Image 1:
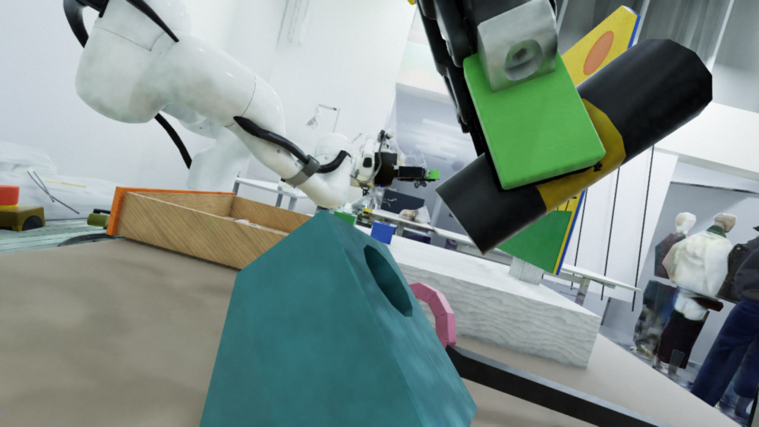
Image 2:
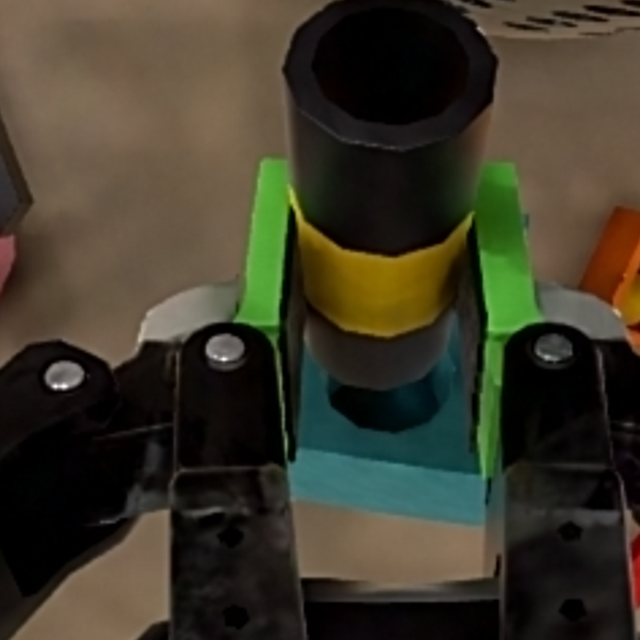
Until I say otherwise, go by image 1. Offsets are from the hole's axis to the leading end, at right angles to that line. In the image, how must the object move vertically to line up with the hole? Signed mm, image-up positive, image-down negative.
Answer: -3 mm

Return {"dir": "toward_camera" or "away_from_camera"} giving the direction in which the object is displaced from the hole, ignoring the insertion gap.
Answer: {"dir": "away_from_camera"}

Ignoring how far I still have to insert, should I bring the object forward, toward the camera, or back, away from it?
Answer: I should bring it forward.

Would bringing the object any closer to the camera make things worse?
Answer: No
